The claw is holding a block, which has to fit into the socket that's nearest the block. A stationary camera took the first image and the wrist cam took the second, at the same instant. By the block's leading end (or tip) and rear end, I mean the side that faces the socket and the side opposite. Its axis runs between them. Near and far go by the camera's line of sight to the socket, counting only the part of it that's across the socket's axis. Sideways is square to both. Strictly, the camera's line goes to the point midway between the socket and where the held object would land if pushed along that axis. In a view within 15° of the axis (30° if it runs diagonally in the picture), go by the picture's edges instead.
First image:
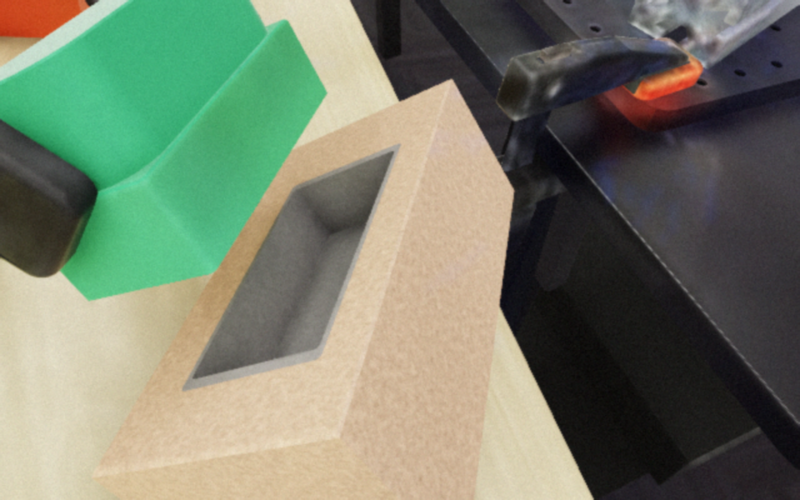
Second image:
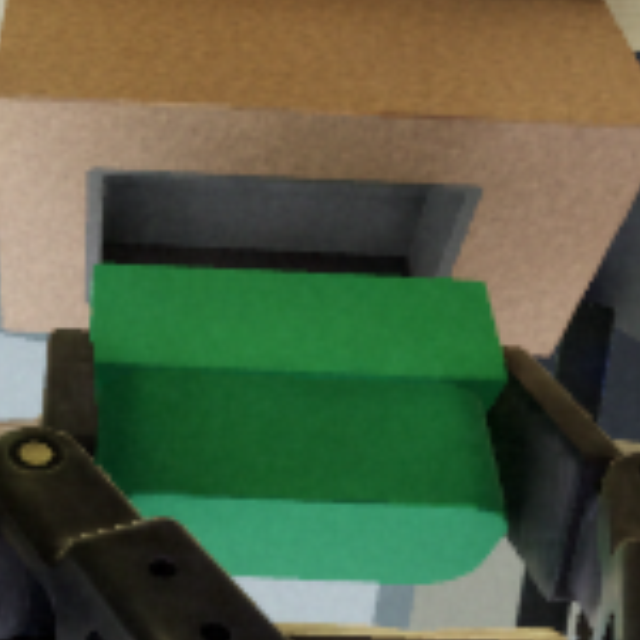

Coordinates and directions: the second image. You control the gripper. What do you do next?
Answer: Swing the block's rear end 6° toward the camera, pivoting on its leading end. Shift the block 1 mm right and 4 mm away from the camera. Then slide it straight in.
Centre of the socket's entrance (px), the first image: [303, 252]
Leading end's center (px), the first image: [221, 184]
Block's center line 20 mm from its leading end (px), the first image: [163, 101]
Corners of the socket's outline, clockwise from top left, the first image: [294, 190], [395, 149], [318, 348], [190, 380]
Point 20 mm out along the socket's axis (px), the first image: [248, 185]
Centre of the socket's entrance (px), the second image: [271, 249]
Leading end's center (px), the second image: [274, 328]
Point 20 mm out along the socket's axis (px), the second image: [279, 328]
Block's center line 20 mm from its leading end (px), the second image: [283, 431]
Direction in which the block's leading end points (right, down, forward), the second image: [0.03, -0.79, 0.61]
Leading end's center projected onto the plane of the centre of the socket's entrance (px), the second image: [264, 233]
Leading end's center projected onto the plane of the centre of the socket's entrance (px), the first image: [288, 262]
